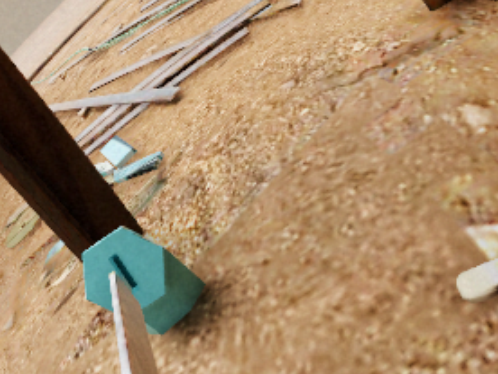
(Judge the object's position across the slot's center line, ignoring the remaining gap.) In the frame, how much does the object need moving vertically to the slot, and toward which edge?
2.7 mm, toward the top edge

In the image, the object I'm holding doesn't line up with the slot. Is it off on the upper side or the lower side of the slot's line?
lower

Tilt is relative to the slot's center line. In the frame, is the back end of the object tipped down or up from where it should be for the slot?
down

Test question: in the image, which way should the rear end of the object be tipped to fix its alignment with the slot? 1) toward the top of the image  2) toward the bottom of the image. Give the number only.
1

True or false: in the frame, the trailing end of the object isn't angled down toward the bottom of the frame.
False

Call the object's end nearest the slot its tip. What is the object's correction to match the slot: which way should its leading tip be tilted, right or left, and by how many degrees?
Right, 5 degrees
